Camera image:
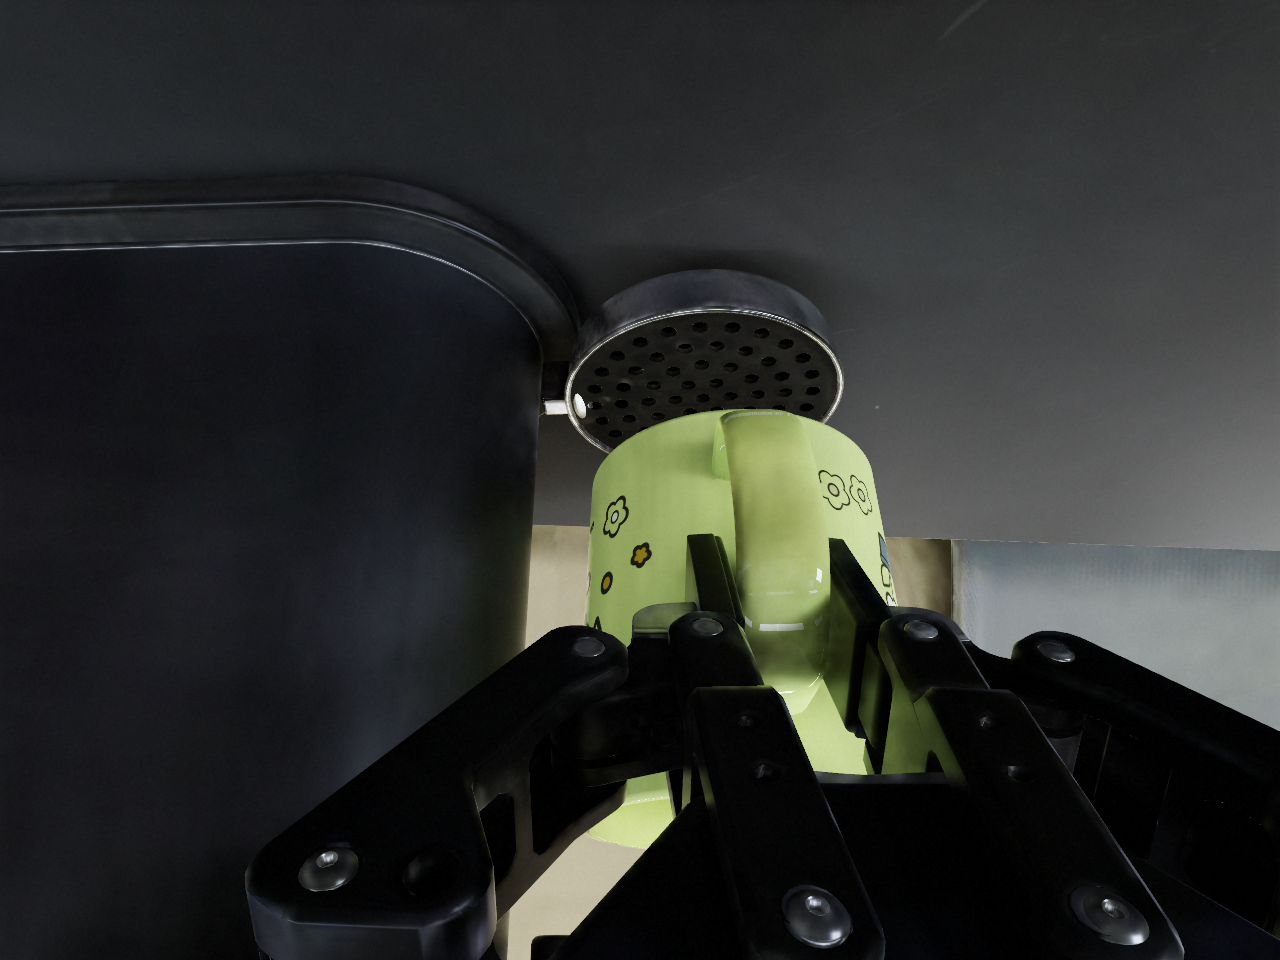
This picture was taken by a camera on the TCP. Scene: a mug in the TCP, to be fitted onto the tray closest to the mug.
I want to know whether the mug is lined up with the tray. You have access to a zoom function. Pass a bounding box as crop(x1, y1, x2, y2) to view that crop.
crop(420, 170, 1130, 880)
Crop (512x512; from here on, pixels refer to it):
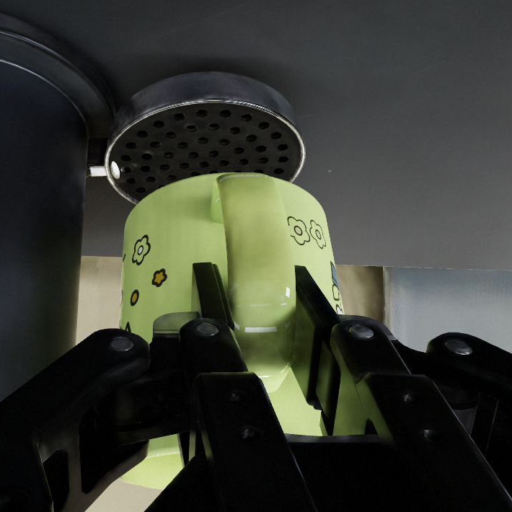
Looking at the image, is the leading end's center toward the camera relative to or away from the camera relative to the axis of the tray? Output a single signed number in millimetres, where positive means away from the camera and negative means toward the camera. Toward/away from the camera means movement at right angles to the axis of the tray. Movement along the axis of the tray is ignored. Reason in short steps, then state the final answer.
Leading end at (223, 231), tray at (195, 167)
Gap along the axis ≈ 33.3 mm
Pushed straight on, it lands at (219, 165)
Its miss has a component of 0.7 px toward the camera
Scale that way ≈ 1.24 px/mm
Offset = 0.7 / 1.24 = 0.6 mm
Answer: -0.6
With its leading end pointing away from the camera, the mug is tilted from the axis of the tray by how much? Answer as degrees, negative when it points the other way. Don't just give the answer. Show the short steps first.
If it were straight, the mug would be seen about 63° from end-on
It's seen about 58° from end-on
Its tail end leans 63 - 58 = 5° toward the camera, so its leading end points away from the camera
Answer: 5
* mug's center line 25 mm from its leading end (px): (226, 284)
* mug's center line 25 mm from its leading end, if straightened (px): (227, 286)
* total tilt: 4°
